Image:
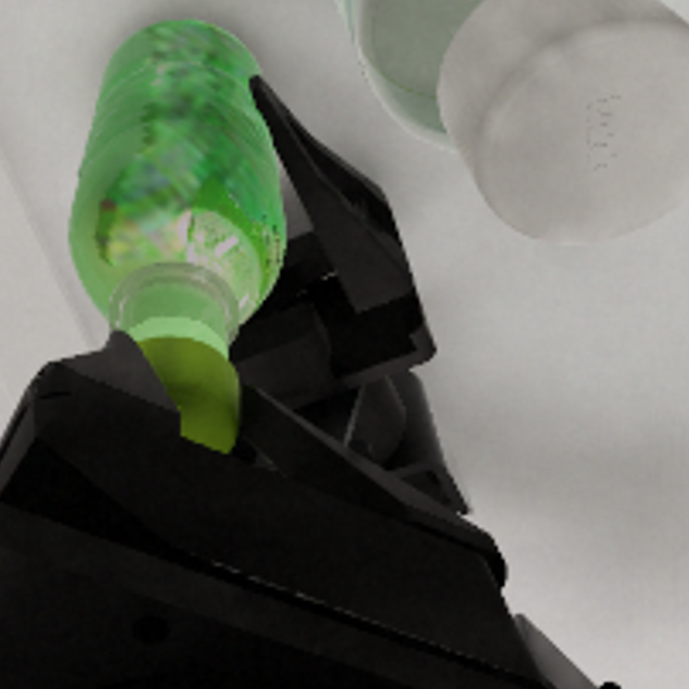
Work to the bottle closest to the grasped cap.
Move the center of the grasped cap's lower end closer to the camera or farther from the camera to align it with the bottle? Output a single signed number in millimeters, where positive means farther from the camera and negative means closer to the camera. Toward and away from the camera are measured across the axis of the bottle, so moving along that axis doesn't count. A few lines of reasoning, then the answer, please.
Leading end at (172,387), bottle at (172,359)
Gap along the axis ≈ 7.2 mm
Pushed straight on, it lands at (173,366)
Its miss has a component of 6.7 px farther from the camera
Scale that way ≈ 3.26 px/mm
Offset = 6.7 / 3.26 = 2.1 mm
Answer: -2.1
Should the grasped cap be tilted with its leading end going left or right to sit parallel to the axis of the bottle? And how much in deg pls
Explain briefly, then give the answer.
Leading end at (172,387)
10 mm back along its center line: (169,419)
If it were straight, that would be at (170,419)
The difference has a component of 0.6 px left
At about 4.64 px/mm, that's 0.6 / 4.64 = 0.1 mm
Its back end leans asin(0.1 / 10) = 1° that way, so its leading end points right
Answer: left, 1°
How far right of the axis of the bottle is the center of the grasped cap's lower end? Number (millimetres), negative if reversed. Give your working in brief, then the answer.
Leading end at (172,387), bottle at (172,359)
Gap along the axis ≈ 7.2 mm
Pushed straight on, it lands at (173,366)
Its miss has a component of 1.4 px right
Scale that way ≈ 4.32 px/mm
Offset = 1.4 / 4.32 = 0.3 mm
Answer: 0.3
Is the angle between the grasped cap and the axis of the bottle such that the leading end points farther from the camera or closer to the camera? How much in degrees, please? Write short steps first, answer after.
If it were straight, the grasped cap would be seen about 43° from end-on
It's seen about 43° from end-on
Its back end leans 43 - 43 = 0°
Answer: 0°
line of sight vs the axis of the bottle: 41°
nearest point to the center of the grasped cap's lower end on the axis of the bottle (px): (171,380)
